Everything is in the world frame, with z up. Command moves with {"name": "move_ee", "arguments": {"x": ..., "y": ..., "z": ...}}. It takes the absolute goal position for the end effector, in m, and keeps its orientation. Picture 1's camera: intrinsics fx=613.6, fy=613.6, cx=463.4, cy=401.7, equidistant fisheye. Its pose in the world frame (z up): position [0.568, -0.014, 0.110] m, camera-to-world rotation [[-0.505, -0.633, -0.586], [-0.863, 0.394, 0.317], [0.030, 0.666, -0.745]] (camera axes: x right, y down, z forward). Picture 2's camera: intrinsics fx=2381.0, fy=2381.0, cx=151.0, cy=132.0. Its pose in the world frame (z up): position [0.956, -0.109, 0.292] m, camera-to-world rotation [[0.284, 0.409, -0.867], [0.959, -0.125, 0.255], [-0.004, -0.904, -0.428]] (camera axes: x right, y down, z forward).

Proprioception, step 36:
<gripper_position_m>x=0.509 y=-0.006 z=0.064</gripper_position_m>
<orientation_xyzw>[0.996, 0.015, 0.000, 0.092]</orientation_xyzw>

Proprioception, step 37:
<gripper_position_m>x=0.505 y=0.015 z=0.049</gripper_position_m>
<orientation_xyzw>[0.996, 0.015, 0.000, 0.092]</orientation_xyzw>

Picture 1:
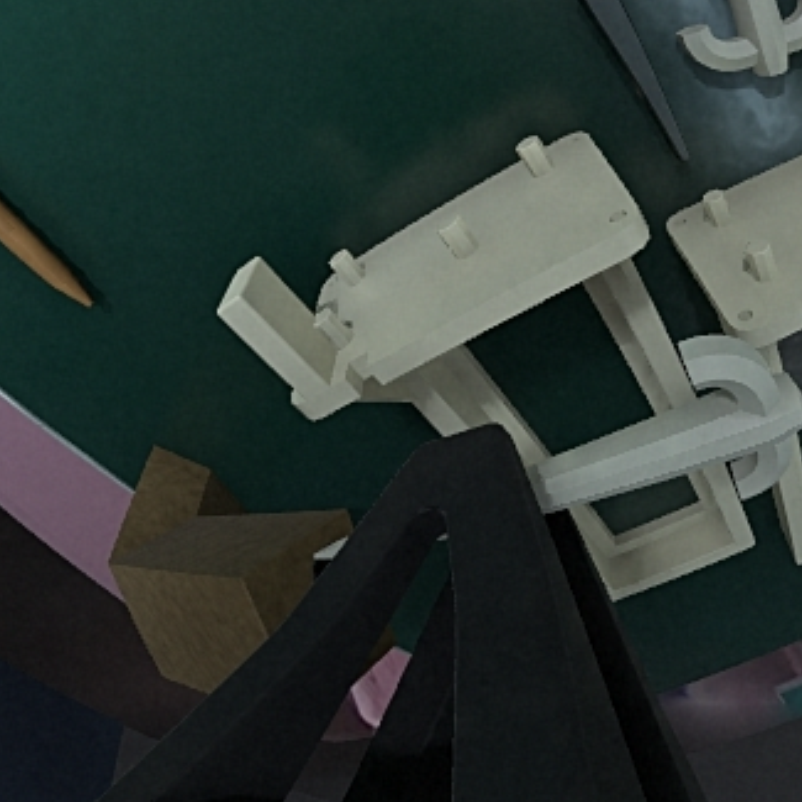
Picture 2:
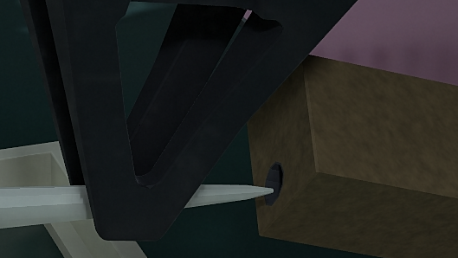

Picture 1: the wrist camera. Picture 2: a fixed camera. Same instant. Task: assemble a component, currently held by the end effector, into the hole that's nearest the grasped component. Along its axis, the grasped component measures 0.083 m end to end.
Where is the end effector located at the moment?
x=0.505 y=0.015 z=0.049
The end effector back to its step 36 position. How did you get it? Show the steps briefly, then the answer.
Now at x=0.505 y=0.015 z=0.049
Move by x=0.004 y=-0.021 z=0.015
x: 0.505 + 0.004 = 0.509
y: 0.015 - 0.021 = -0.006
z: 0.049 + 0.015 = 0.064
=> {"name": "move_ee", "arguments": {"x": 0.509, "y": -0.006, "z": 0.064}}
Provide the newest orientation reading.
[0.996, 0.015, 0.000, 0.092]
